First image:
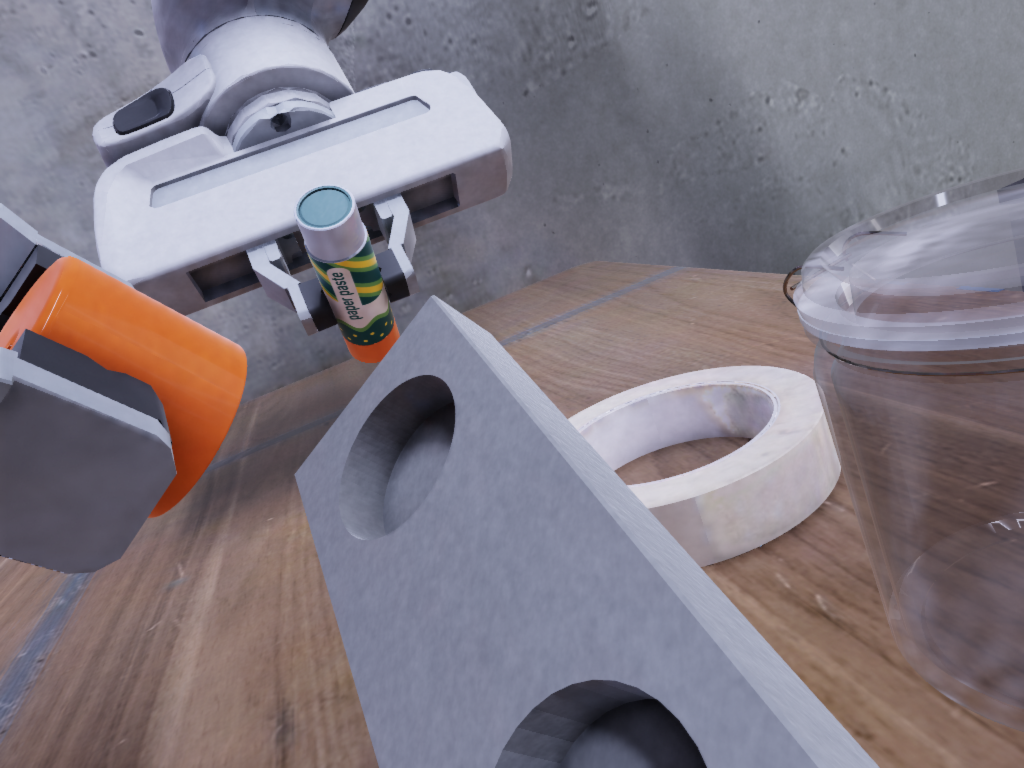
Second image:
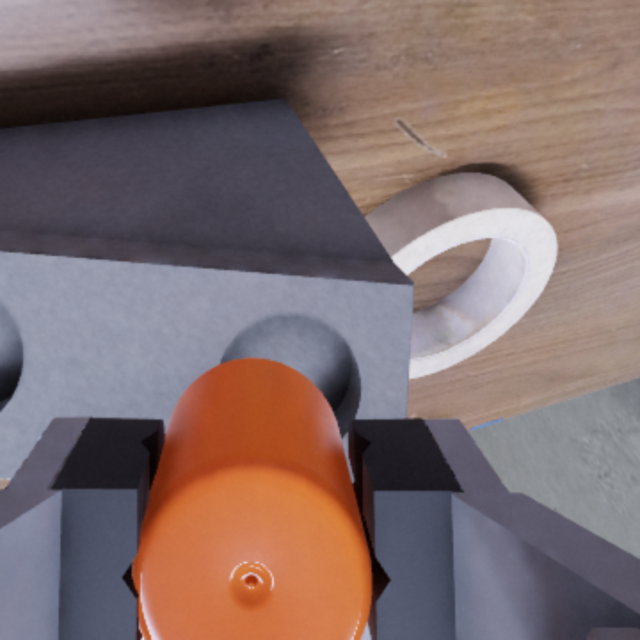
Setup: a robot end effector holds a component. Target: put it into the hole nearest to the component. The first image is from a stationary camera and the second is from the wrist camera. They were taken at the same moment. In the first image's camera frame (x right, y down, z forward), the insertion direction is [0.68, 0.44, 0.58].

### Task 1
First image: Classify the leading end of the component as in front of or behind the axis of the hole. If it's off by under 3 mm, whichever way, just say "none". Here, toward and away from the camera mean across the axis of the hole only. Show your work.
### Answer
The first image: leading end at (190, 427), hole at (394, 454)
The second image: leading end at (252, 447), hole at (288, 386)
Let g be the gap along the axis, d the offset away from the first image's camera, and s the offset downward in the first image
s ≈ 9.5 mm
In the first image it looks 26.8 mm out along the axis: 0.86 g + 0.51 d - 0.02 s = 26.8
In the second image it looks -6.8 mm across the axis (right is positive): 0.99 d - 0.17 s = -6.8
Solving: g = 34.5 mm, d = -5.2 mm
Answer: in front
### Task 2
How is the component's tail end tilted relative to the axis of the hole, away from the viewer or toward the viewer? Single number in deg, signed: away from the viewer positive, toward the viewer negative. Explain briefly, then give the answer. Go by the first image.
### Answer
Leading end at (190, 427)
20 mm back along its center line: (43, 361)
If it were straight, that would be at (42, 362)
The difference has a component of 0.5 px toward the viewer
At about 1.2 px/mm, that's 0.5 / 1.2 = 0.4 mm
Its tail end leans asin(0.4 / 20) = 1° that way, so its leading end points away from the viewer
Answer: -1
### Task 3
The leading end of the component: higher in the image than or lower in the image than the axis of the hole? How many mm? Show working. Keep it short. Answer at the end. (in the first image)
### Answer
Leading end at (190, 427), hole at (394, 454)
Gap along the axis ≈ 34.5 mm
Pushed straight in, it lands at (383, 512)
Its miss has a component of 57.0 px toward the bottom of the picture
Scale that way ≈ 5.99 px/mm
Offset = 57.0 / 5.99 = 9.5 mm
Answer: lower, 9.5 mm
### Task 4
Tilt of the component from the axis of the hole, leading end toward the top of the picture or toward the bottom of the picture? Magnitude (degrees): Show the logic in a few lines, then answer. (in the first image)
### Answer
Leading end at (190, 427)
20 mm back along its center line: (43, 361)
If it were straight, that would be at (42, 362)
The difference has a component of 1.7 px toward the top of the picture
At about 8.27 px/mm, that's 1.7 / 8.27 = 0.2 mm
Its tail end leans asin(0.2 / 20) = 1° that way, so its leading end points toward the bottom of the picture
Answer: down, 1°
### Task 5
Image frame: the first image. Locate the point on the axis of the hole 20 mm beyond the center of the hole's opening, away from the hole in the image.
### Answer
(296, 405)
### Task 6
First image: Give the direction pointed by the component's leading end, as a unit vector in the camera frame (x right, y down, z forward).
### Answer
[0.67, 0.45, 0.60]
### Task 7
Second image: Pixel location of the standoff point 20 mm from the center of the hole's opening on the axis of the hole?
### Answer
(297, 442)
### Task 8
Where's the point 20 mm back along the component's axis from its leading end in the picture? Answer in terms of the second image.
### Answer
(251, 555)
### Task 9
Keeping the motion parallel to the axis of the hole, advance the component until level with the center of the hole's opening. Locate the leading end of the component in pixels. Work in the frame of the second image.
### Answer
(251, 350)
